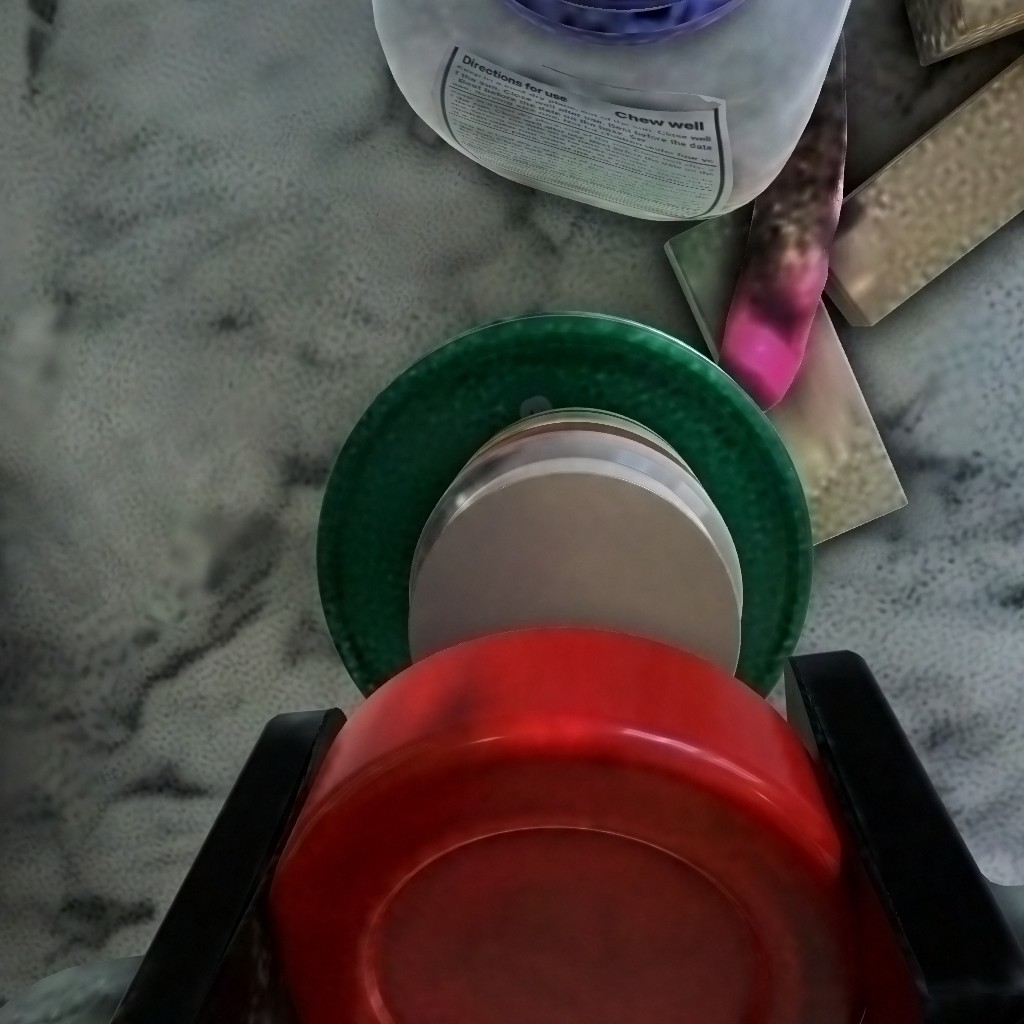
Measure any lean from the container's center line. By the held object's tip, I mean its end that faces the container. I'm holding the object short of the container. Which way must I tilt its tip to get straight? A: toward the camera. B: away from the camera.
B

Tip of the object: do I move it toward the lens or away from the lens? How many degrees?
Away from the lens, 12°

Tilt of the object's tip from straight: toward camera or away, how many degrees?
Toward, 12°

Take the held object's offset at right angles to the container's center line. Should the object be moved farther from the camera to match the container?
No
